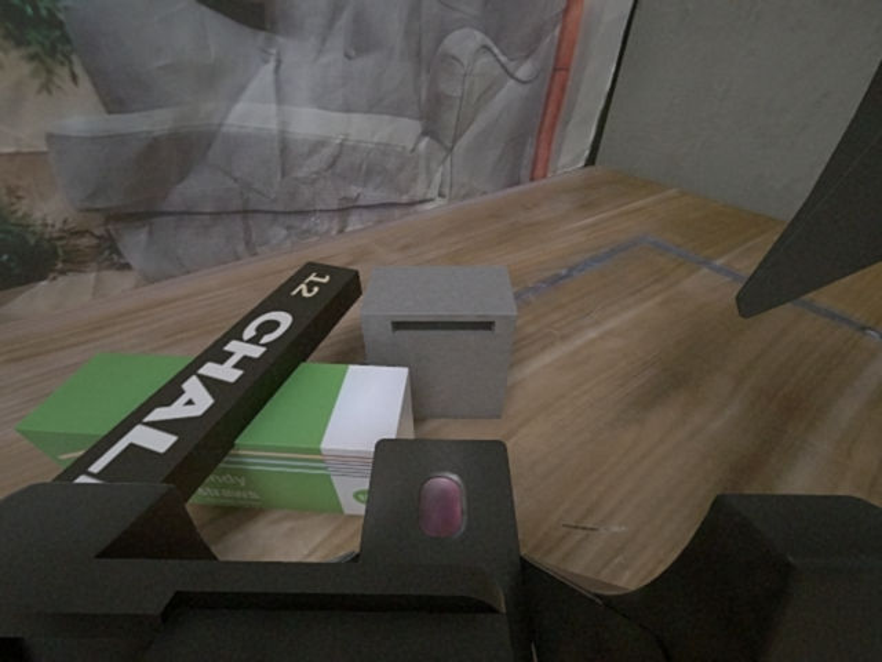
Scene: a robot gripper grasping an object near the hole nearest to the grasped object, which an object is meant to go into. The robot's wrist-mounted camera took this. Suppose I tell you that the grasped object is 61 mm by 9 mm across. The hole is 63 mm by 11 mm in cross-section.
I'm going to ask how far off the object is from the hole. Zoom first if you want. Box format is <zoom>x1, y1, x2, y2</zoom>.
<zoom>220, 290, 570, 640</zoom>
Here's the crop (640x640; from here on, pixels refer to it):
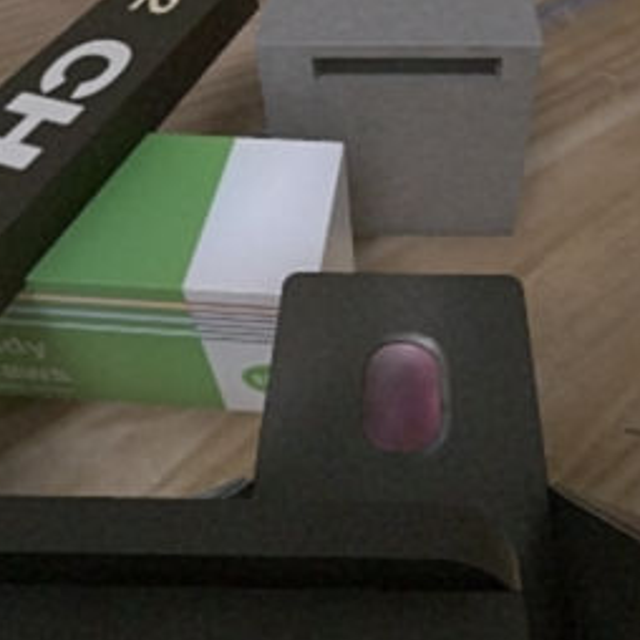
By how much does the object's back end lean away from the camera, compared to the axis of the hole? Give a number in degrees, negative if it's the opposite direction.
3
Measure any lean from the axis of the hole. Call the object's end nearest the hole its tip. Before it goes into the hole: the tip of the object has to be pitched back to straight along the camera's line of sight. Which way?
Away from the lens
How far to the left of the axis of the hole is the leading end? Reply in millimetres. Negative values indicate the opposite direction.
0.2
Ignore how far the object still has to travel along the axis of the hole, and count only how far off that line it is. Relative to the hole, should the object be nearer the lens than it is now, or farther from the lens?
Nearer
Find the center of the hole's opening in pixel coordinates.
(406, 70)
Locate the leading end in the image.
(403, 281)
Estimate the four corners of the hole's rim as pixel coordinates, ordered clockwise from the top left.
(311, 57), (502, 57), (499, 83), (314, 82)
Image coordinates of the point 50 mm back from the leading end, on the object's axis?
(400, 500)
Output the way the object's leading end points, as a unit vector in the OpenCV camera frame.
[0.01, -0.69, 0.72]
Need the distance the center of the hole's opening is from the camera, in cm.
22.8 cm
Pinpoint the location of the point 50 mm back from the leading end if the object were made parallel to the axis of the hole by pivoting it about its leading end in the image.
(399, 495)
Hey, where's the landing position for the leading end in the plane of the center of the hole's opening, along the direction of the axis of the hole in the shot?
(405, 91)
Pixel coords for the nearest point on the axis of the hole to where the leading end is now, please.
(404, 260)
